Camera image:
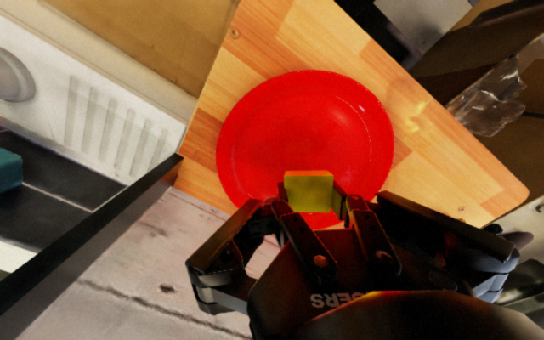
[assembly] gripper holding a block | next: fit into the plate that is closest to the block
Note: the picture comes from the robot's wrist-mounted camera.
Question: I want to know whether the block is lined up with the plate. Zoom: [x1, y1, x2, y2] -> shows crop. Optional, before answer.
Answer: [200, 30, 480, 310]
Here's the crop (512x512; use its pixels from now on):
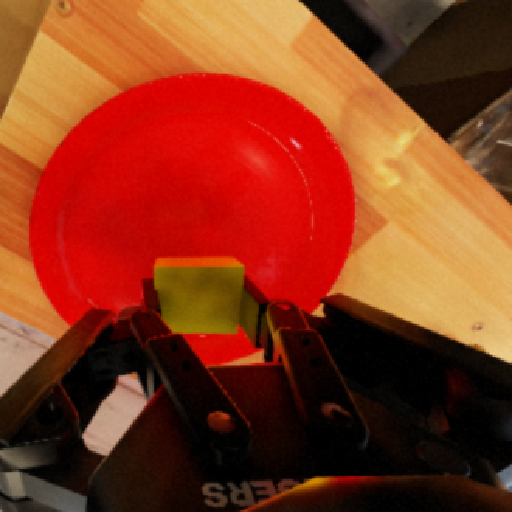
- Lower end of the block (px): (194, 286)
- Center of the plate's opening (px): (187, 255)
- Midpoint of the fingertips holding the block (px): (191, 290)
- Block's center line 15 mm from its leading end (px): (195, 303)
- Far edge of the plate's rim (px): (217, 363)
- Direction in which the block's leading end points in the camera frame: [0.12, -0.47, 0.87]
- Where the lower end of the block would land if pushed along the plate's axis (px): (191, 275)
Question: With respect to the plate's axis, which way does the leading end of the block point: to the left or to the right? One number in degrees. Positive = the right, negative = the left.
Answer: 5
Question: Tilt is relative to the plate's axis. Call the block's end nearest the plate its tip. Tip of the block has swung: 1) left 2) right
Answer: 2
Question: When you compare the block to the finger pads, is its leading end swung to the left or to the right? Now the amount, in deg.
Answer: 8° right
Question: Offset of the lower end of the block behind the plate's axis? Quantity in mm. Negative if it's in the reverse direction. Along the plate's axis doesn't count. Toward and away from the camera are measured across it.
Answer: 14.0
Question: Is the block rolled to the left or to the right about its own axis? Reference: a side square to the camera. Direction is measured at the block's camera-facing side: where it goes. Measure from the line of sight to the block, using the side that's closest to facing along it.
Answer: Right
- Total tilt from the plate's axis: 5°
